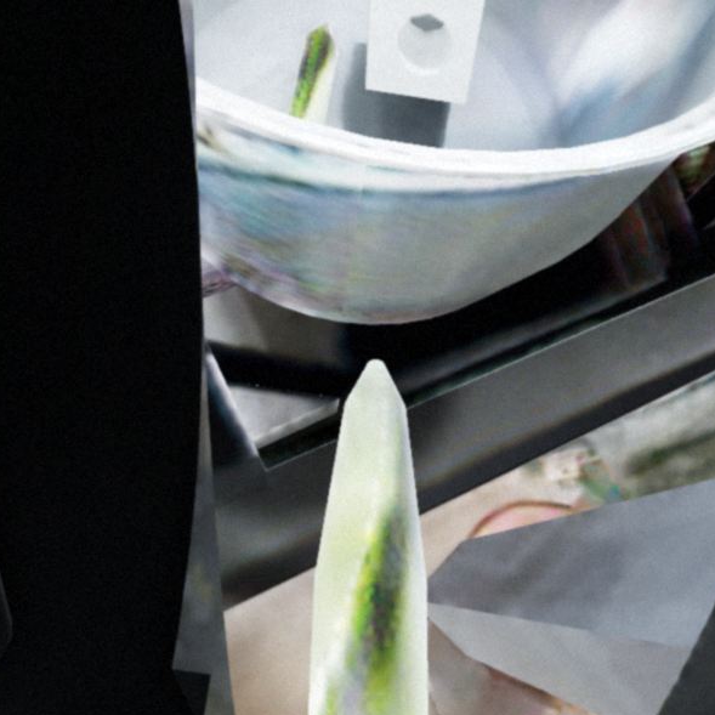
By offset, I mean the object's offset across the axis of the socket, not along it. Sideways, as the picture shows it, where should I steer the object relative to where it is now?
Further right
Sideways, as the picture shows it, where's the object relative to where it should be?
Too far left
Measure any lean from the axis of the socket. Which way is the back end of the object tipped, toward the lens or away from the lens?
Toward the lens
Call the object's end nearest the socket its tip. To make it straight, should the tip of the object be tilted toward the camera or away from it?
The tip should be tilted 2° toward the camera.
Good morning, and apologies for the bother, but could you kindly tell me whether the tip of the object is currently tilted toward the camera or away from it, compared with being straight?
Away
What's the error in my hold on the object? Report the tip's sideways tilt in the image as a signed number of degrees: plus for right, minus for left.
-4°
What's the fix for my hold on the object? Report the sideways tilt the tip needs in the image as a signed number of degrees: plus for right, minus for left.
4°
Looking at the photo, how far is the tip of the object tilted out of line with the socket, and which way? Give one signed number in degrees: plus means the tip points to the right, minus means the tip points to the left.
-4°
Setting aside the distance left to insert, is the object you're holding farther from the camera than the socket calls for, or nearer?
Farther
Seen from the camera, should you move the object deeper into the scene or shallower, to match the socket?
Shallower
